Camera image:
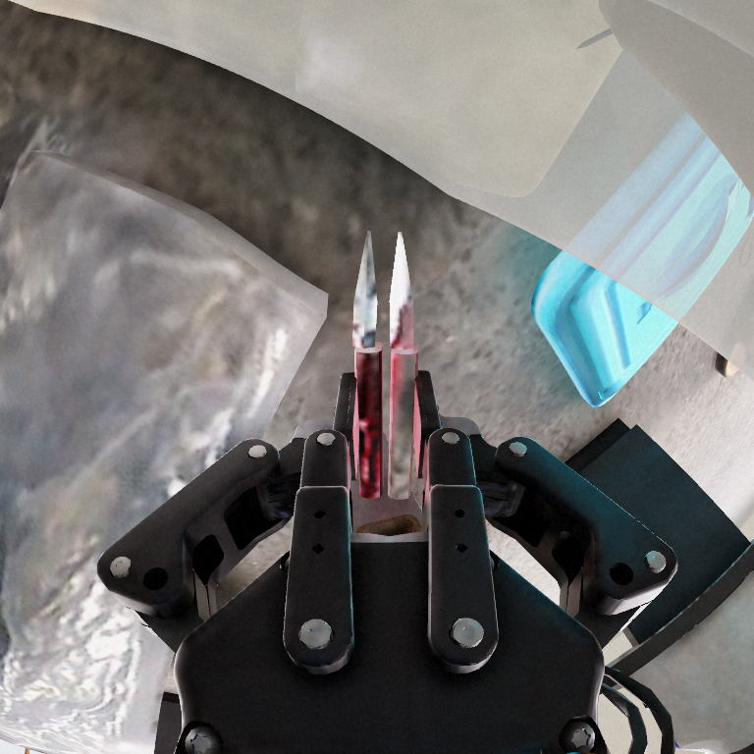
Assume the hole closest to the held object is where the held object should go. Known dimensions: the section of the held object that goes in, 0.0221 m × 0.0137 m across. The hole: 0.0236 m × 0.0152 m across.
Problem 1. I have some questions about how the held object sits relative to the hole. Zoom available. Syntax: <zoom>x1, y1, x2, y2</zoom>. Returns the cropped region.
<zoom>210, 260, 540, 590</zoom>
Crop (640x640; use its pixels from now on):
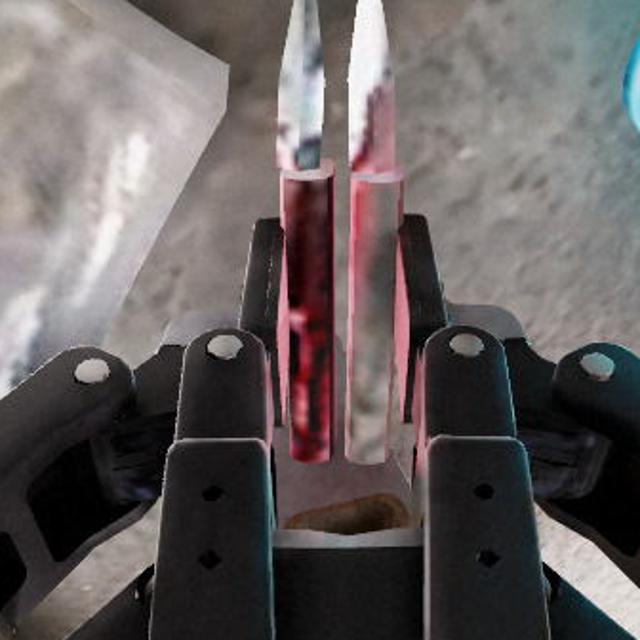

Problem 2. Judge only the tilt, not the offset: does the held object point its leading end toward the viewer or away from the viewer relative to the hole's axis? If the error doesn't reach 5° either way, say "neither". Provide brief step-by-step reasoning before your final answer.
If it were straight, the held object would be seen about 40° from end-on
It's seen about 52° from end-on
Its back end leans 52 - 40 = 12° away from the viewer, so its leading end points toward the viewer
=> toward

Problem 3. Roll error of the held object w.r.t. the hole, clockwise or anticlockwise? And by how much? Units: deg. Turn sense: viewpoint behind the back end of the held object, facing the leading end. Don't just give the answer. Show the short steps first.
Across its leading end, its midline runs from (291, 443) to (389, 445)
Matched to the hole, that would run from (293, 453) to (386, 436)
So it's rolled about 18° clockwise
=> 18° clockwise

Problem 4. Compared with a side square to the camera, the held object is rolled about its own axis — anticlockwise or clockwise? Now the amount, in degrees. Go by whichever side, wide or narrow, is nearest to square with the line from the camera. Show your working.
Across its leading end, its midline runs from (291, 443) to (389, 445)
Square to the camera, that would run from (291, 443) to (389, 445)
So it's rolled about 0°
=> 0°

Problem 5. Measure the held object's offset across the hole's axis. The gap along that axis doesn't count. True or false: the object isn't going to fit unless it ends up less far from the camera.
True

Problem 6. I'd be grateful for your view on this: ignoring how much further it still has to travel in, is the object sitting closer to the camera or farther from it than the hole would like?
farther

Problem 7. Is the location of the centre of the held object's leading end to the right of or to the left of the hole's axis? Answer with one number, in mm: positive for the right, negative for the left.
-2.8

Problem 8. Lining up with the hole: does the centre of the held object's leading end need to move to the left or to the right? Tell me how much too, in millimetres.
2.8 mm right

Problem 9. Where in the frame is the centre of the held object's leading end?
(340, 444)

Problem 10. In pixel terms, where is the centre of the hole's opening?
(350, 535)

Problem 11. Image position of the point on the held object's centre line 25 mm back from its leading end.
(341, 349)

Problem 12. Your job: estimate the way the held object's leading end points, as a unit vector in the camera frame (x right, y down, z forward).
[0.00, 0.93, 0.37]

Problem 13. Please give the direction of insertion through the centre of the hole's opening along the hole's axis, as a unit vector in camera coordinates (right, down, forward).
[0.01, 0.83, 0.55]

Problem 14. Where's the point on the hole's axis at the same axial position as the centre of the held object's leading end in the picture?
(352, 495)

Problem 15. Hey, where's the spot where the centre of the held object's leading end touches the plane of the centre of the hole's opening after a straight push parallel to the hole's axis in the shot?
(339, 486)
